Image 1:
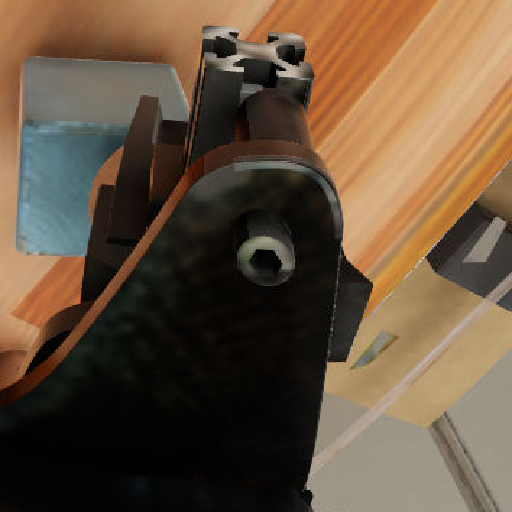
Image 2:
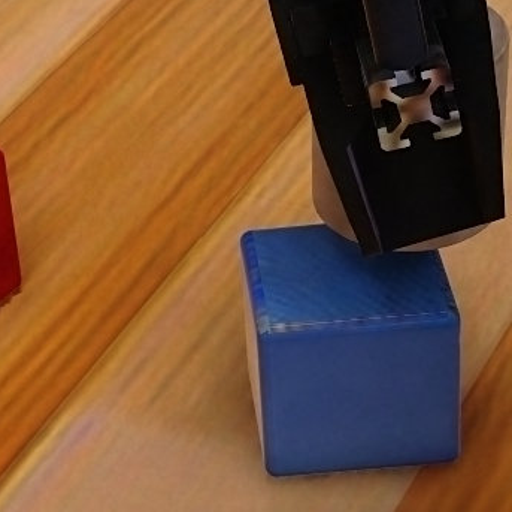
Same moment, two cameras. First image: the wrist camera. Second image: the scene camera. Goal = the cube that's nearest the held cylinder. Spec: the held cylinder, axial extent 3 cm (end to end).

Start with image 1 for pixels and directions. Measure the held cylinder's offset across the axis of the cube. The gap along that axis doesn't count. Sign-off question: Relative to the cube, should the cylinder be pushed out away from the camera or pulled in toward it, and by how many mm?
Out away from the camera, 3 mm
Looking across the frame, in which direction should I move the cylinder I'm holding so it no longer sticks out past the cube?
To the left.
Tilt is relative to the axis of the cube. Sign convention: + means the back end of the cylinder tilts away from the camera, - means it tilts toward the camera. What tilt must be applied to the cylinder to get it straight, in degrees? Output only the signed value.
-1.7
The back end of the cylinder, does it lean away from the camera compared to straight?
Yes
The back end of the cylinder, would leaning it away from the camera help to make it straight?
No
